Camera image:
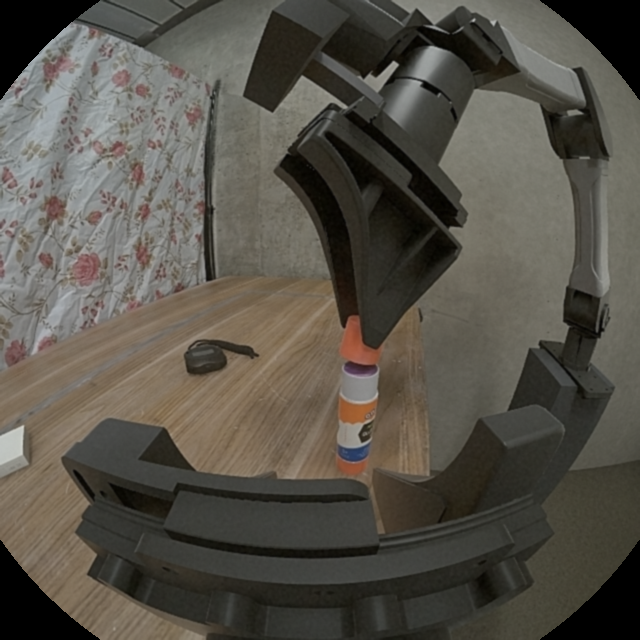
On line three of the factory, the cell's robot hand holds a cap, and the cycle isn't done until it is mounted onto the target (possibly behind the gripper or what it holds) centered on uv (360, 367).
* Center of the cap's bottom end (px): (358, 355)
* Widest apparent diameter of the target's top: 38 px
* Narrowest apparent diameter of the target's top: 19 px
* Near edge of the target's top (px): (360, 377)
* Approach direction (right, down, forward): [0.00, 0.94, 0.34]
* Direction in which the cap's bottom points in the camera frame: [-0.21, 0.94, 0.26]
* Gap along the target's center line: 4.7 mm
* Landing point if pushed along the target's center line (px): (358, 362)
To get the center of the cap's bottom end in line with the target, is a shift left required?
No
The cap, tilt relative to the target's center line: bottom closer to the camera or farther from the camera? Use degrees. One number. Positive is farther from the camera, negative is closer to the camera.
-6.4
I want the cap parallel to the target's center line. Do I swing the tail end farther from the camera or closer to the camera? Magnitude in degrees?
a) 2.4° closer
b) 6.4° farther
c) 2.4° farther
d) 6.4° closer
d
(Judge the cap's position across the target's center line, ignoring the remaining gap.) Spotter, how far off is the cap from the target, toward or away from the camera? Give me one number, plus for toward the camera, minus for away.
-7.5 mm
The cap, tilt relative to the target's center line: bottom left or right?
Left
